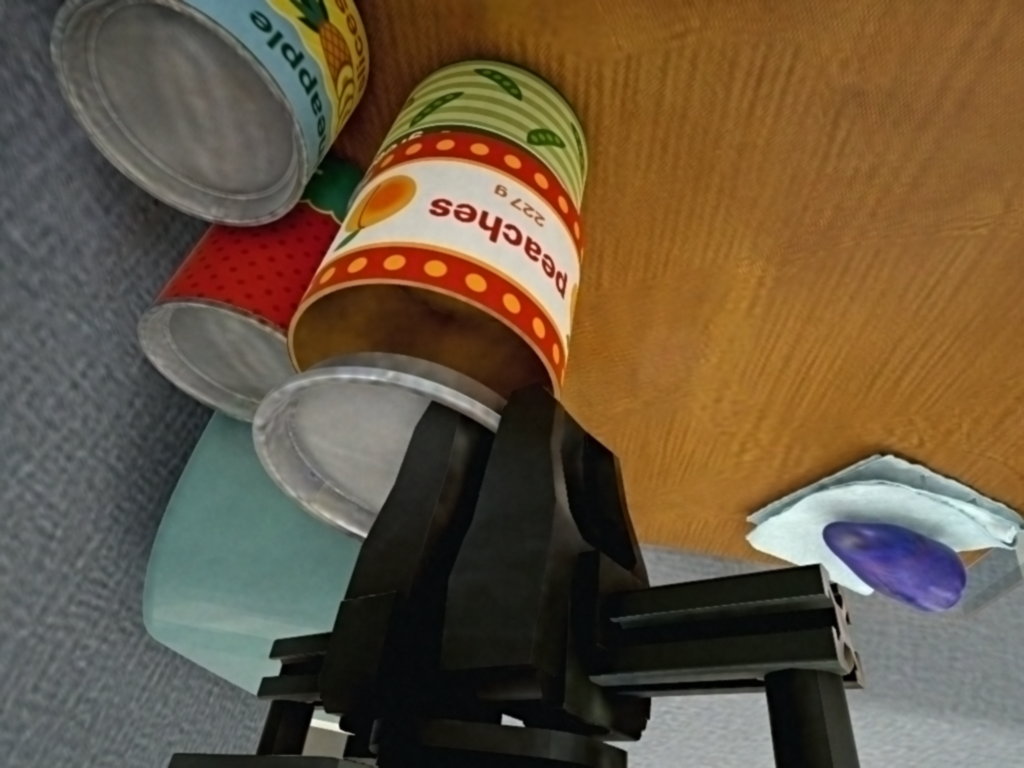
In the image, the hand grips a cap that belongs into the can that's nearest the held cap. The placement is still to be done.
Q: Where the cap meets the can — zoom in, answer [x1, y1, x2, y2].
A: [140, 140, 600, 600]
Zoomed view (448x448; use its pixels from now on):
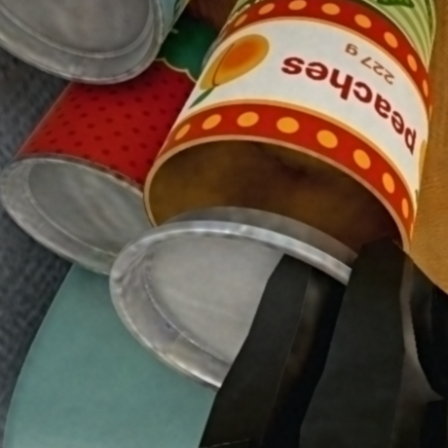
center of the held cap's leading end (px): (270, 303)
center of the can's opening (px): (275, 235)
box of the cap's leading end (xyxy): [142, 205, 400, 376]
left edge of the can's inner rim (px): (148, 193)
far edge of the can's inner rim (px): (256, 296)
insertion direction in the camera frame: [0.18, -0.78, 0.60]
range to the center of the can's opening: 15.1 cm
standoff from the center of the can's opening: 18 mm
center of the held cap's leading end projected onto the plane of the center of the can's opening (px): (290, 240)

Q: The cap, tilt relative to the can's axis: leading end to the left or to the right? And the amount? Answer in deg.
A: right, 3.4°

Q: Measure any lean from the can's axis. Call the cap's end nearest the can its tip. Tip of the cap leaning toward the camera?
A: No

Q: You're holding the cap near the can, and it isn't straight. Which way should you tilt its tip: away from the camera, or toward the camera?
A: toward
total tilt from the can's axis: 5.9°
